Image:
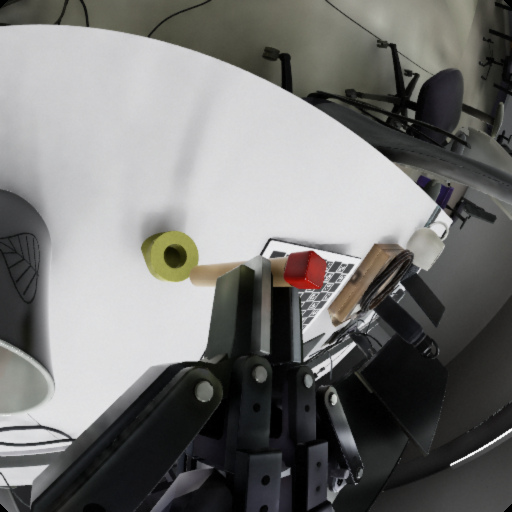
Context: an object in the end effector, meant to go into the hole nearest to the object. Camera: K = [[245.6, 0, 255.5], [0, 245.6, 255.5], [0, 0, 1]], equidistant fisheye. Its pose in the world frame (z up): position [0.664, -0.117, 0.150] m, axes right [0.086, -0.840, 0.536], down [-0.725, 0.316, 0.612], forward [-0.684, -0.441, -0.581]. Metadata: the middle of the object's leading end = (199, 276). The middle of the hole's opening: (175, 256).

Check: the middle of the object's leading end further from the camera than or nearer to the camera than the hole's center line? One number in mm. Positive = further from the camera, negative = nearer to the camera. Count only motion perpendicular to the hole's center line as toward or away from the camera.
6
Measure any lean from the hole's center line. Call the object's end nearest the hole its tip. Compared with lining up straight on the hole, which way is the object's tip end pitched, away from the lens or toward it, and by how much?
Toward the lens, 5°
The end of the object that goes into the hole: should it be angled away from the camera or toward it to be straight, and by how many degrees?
Away from the camera, 5°
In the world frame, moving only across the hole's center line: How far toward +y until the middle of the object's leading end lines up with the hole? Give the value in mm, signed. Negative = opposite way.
4
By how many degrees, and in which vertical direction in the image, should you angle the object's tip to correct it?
2° down
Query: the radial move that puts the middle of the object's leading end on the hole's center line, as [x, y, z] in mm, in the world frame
[12.1, 3.8, -10.7]
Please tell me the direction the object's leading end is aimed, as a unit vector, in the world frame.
[-0.64, 0.24, -0.73]
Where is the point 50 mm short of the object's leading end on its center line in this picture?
(251, 273)
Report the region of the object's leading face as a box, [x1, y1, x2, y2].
[189, 265, 208, 286]
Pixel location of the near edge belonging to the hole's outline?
(163, 258)
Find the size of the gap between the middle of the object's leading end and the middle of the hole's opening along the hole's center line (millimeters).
20 mm
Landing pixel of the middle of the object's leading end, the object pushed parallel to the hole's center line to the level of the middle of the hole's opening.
(188, 277)
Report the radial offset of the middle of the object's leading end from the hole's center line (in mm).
17 mm
